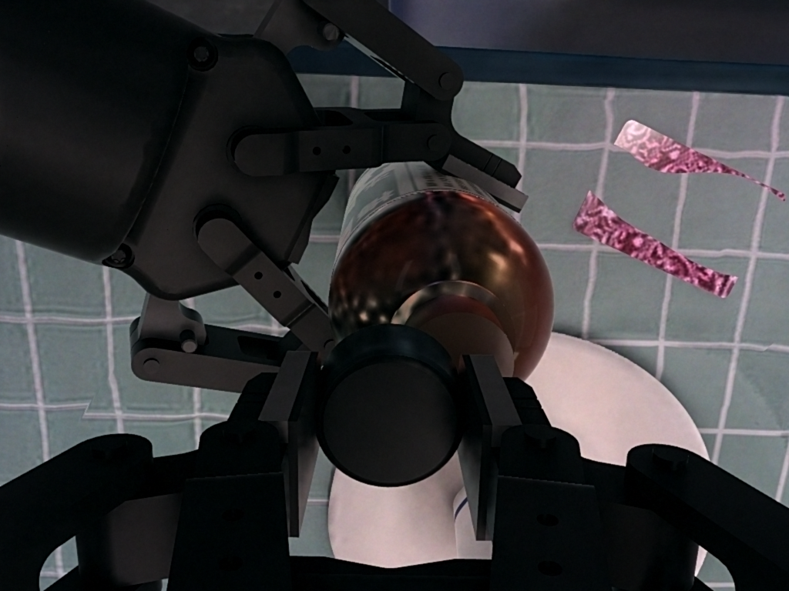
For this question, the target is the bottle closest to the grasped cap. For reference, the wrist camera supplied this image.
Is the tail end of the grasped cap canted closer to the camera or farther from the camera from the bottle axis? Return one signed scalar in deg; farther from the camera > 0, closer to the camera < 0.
1
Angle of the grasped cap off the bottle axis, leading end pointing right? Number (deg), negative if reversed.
1
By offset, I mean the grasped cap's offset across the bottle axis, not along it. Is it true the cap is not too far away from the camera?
No
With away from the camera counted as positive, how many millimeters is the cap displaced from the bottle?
1.0 mm
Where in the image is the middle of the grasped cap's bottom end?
[389, 389]
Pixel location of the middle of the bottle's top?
[458, 365]
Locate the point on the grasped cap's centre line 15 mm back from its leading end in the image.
[389, 420]
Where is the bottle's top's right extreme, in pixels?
[514, 356]
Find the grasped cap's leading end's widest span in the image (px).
141 px
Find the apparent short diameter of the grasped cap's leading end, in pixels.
128 px
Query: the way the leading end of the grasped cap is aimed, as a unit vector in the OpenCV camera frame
[-0.01, -0.30, 0.96]
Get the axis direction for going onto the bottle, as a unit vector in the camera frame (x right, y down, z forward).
[-0.03, -0.28, 0.96]
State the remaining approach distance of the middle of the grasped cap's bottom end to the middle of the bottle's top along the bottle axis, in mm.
4.0 mm
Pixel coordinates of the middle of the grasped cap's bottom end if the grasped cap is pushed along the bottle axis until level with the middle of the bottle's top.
[388, 381]
